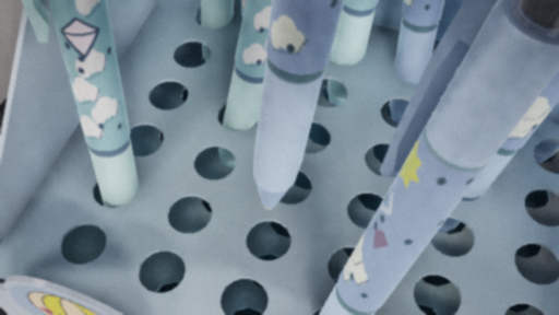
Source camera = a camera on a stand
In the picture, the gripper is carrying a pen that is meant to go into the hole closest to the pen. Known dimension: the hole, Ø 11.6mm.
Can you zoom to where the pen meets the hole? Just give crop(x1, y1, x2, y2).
crop(160, 110, 350, 300)
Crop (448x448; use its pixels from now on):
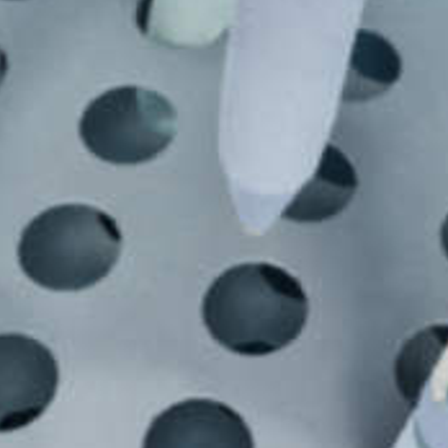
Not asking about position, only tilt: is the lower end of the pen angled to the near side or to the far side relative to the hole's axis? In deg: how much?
1° to the near side
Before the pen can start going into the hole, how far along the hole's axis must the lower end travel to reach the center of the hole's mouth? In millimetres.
17.9 mm
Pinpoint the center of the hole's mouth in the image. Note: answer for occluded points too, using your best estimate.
x=254, y=306
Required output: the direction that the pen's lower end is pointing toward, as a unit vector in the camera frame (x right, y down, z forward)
[-0.11, 0.56, 0.82]
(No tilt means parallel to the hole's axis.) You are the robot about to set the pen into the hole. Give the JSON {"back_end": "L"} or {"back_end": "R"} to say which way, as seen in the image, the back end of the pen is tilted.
{"back_end": "R"}
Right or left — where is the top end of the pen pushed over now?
It is pushed over to the right.
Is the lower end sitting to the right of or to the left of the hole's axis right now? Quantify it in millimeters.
0.5 mm right
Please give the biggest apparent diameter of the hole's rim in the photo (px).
107
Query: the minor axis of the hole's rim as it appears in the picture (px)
97
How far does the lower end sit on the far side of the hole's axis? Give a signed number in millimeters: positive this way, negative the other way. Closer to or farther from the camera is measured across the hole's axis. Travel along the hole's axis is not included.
-0.1
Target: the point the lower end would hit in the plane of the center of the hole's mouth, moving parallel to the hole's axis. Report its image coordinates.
x=259, y=306
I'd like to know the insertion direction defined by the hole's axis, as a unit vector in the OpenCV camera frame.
[0.01, 0.55, 0.84]
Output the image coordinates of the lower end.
x=254, y=226
